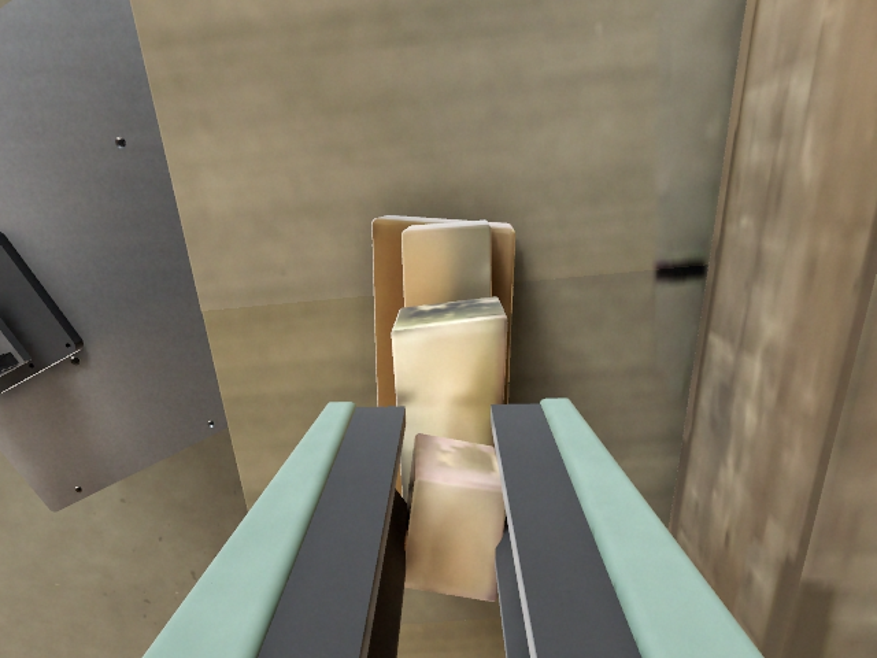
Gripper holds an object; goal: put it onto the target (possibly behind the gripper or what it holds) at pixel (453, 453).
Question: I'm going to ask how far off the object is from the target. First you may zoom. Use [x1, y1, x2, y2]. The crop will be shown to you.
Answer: [210, 138, 730, 658]
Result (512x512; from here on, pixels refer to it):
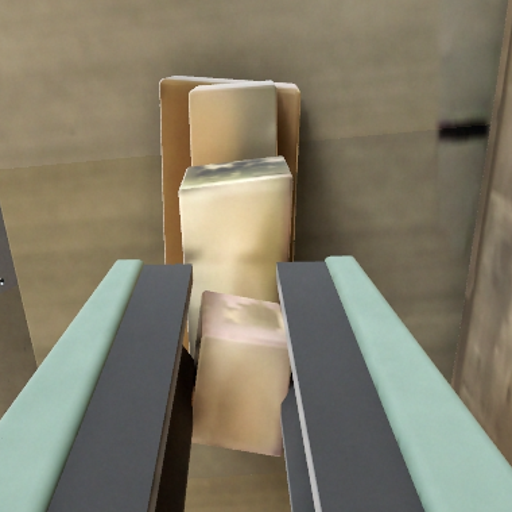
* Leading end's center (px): (239, 348)
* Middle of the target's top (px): (239, 310)
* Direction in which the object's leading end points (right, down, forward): [0.02, -0.28, 0.96]
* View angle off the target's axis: 30°
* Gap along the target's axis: 0.28 cm
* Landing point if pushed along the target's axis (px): (239, 338)

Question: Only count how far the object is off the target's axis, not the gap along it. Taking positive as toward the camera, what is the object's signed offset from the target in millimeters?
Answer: -5.5 mm

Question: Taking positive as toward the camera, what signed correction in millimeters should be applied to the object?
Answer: +5.5 mm
